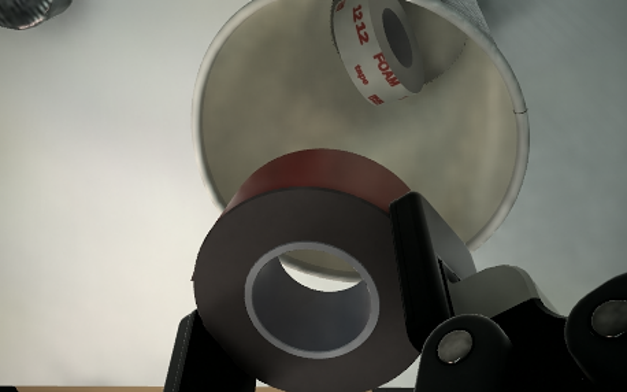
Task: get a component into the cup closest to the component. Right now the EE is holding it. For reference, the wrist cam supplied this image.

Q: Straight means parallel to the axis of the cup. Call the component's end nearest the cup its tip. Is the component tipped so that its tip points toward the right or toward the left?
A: Its tip points toward the left.

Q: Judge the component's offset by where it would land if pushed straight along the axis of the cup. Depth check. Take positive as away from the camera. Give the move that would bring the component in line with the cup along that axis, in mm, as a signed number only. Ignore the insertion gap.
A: -17.5

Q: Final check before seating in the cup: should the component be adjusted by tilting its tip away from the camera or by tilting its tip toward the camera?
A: It should be adjusted by tilting its tip 10° toward the camera.

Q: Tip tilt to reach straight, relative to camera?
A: 10° toward the camera.
